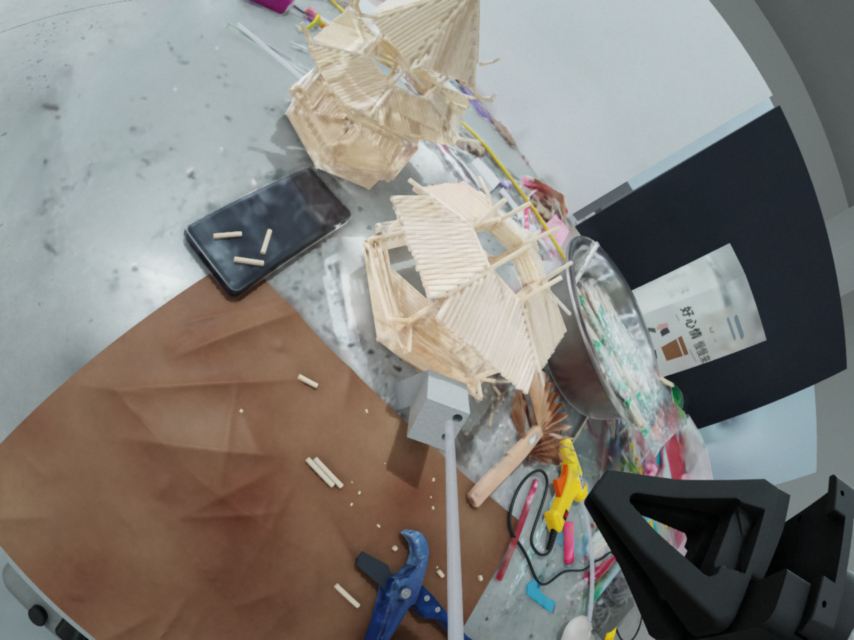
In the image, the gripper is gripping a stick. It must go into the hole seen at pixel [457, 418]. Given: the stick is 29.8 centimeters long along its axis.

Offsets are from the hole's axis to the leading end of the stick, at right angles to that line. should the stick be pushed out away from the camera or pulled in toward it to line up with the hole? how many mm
pulled in toward the camera, 3.3 mm

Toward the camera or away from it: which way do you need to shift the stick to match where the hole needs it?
Toward

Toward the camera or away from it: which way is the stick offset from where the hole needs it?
Away

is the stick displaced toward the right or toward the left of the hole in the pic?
toward the left
